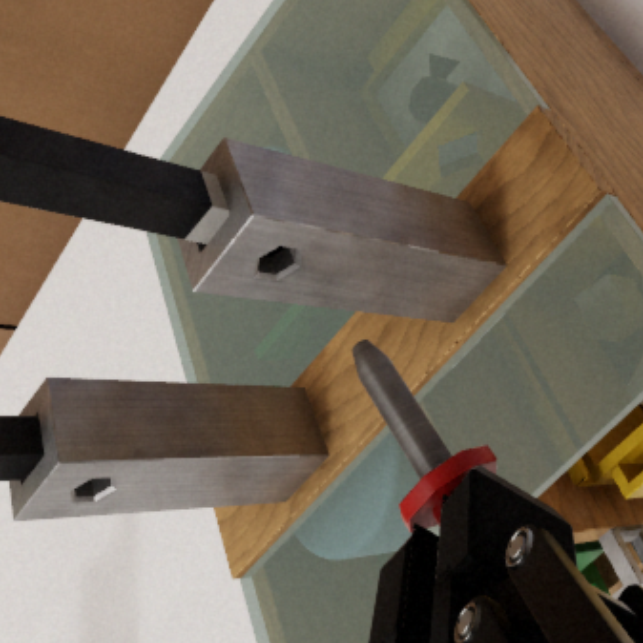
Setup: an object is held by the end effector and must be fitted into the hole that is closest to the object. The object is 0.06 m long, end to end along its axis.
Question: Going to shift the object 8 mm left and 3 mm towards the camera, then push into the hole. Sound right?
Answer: Not yet. Swing the object's back end 8 degrees left and 4 degrees towards the camera, pivoting on its leading end. Then make that move, and guide it straight in.
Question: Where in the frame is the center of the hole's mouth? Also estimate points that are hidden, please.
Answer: (278, 263)
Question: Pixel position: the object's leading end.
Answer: (359, 345)
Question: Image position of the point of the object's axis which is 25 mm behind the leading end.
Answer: (437, 469)
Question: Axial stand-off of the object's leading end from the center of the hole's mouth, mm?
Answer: 20 mm
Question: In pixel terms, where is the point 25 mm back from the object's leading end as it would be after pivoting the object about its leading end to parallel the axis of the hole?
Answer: (416, 477)
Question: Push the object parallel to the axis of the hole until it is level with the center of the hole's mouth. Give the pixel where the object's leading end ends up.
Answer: (321, 255)
